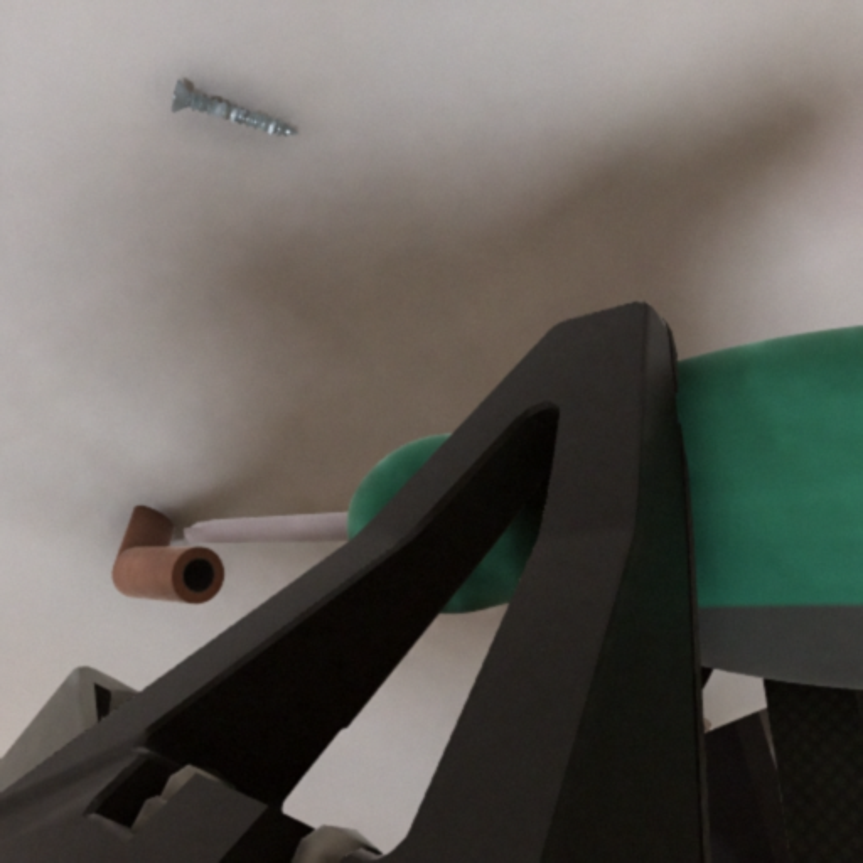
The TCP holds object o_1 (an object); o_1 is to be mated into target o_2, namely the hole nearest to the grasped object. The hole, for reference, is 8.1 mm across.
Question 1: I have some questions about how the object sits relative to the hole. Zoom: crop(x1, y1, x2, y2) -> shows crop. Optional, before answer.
crop(70, 380, 330, 640)
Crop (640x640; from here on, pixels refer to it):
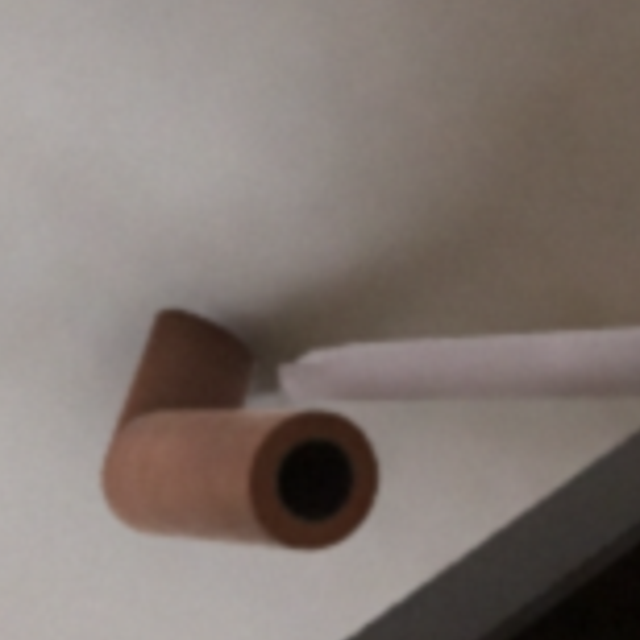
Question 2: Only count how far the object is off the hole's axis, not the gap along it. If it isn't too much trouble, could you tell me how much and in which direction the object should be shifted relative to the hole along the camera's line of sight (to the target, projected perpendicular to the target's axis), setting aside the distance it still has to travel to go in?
12.4 mm away from the camera
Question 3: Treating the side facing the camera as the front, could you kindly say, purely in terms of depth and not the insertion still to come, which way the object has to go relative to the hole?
Toward the back
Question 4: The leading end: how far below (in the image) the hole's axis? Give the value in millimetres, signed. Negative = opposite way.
-10.0
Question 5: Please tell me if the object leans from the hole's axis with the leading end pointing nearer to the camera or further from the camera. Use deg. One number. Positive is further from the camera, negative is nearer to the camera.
0.1
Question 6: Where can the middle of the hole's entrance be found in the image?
(315, 480)
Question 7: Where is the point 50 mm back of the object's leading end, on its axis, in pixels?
(571, 362)
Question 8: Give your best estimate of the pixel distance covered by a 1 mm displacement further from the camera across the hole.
9.2
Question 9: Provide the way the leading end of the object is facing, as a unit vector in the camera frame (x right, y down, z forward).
[-0.64, 0.11, 0.76]
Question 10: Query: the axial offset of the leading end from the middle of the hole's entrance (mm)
18.5 mm
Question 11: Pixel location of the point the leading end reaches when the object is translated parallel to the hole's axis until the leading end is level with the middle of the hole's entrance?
(201, 378)
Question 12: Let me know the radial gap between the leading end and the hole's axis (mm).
16.0 mm
